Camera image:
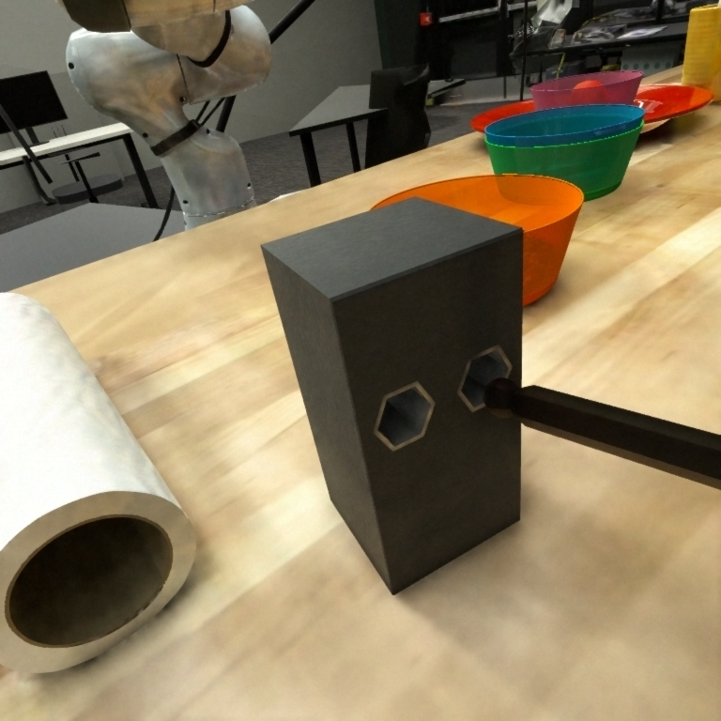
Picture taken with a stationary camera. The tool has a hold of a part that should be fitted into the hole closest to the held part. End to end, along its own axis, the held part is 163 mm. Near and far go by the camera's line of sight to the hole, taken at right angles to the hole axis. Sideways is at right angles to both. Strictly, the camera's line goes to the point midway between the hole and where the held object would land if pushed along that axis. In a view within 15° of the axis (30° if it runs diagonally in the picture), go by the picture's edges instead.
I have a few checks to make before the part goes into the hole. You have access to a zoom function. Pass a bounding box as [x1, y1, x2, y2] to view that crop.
[410, 290, 610, 490]
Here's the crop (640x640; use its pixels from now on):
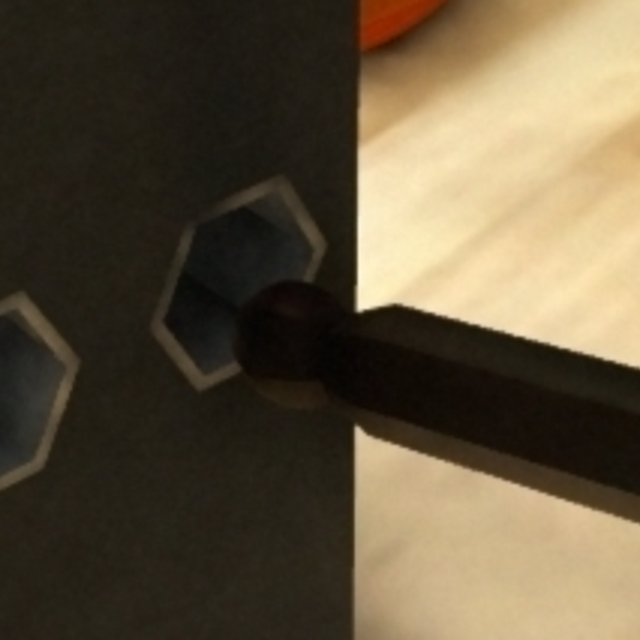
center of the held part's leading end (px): (249,330)
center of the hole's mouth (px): (240,284)
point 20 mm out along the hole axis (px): (433,416)
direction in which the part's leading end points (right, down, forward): [-0.72, -0.23, 0.66]
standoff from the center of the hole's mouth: 1 mm
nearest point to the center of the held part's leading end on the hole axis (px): (250,292)
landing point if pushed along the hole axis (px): (239,323)
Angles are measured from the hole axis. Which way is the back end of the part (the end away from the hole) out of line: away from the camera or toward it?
Away from the camera
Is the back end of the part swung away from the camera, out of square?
Yes
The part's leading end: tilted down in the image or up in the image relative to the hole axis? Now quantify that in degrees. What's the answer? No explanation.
17 degrees down
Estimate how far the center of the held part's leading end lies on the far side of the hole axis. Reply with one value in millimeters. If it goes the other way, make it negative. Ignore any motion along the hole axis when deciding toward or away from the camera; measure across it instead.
3
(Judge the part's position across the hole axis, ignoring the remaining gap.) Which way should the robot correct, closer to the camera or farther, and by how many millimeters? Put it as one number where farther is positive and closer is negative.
-3 mm
